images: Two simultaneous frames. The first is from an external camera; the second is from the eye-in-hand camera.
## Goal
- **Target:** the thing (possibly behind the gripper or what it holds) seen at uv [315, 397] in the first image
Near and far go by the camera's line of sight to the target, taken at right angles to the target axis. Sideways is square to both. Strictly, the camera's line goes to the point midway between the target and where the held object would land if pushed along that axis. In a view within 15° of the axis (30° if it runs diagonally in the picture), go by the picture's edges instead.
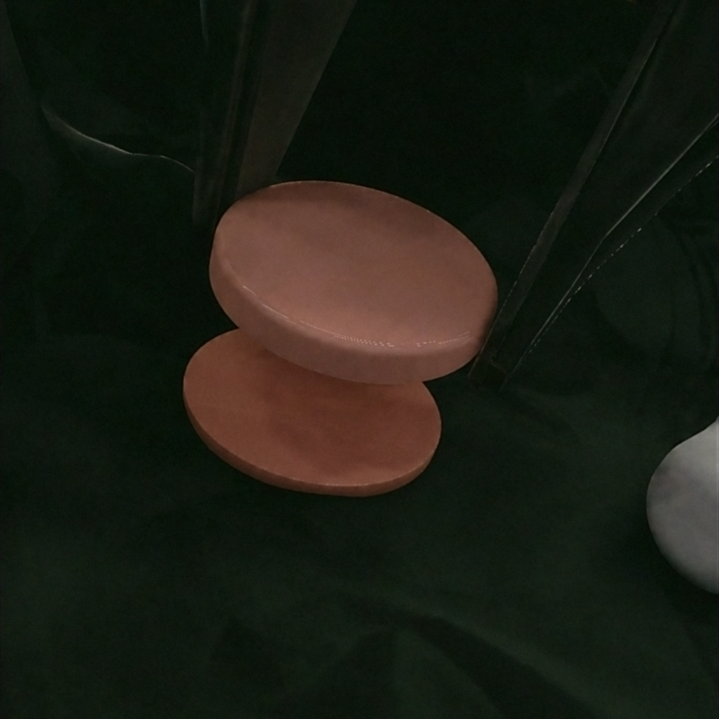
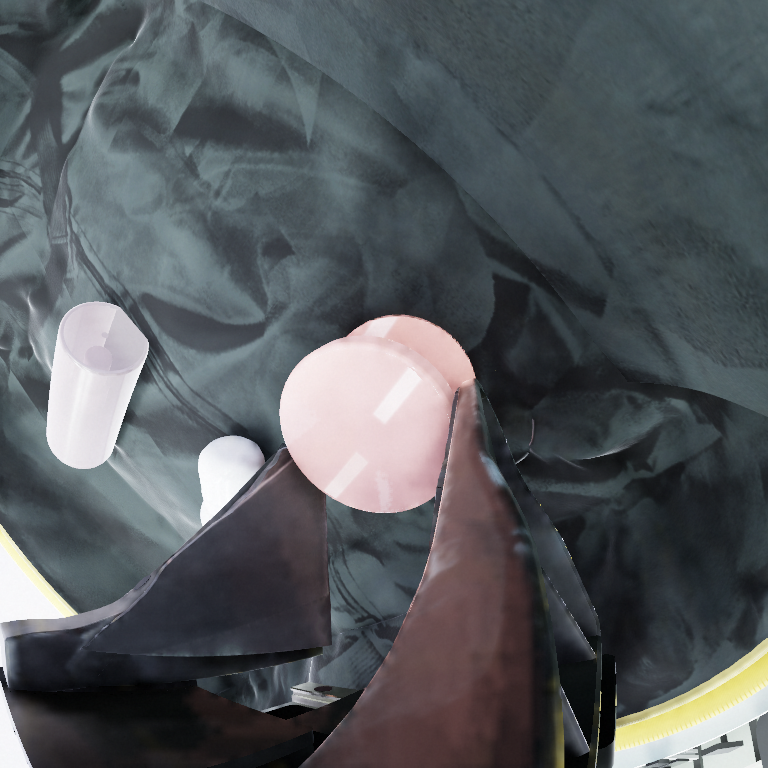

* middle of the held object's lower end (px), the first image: [351, 289]
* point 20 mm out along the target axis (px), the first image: [334, 320]
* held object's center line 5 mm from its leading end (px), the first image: [356, 269]
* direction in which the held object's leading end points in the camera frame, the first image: [-0.23, 0.76, 0.61]
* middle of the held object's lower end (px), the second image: [370, 425]
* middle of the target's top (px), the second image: [400, 390]
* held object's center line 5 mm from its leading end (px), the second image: [364, 432]
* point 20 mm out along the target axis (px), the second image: [387, 415]
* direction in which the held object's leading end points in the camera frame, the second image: [0.31, -0.34, 0.89]
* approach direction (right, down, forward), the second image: [0.25, -0.39, 0.89]
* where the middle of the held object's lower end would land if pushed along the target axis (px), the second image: [392, 386]
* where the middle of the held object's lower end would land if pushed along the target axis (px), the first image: [320, 406]

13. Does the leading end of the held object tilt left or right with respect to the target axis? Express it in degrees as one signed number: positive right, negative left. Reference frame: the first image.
-1

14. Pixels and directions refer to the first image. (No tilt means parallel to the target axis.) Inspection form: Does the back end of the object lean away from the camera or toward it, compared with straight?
The back end leans 5° toward the camera.

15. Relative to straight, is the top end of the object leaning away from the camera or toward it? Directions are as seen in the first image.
It leans 5 degrees toward the camera.

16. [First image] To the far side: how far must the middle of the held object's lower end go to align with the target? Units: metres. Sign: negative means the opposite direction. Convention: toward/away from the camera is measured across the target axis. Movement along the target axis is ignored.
0.0029

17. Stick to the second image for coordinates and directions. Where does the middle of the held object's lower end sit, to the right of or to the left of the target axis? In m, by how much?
0.0033 m left
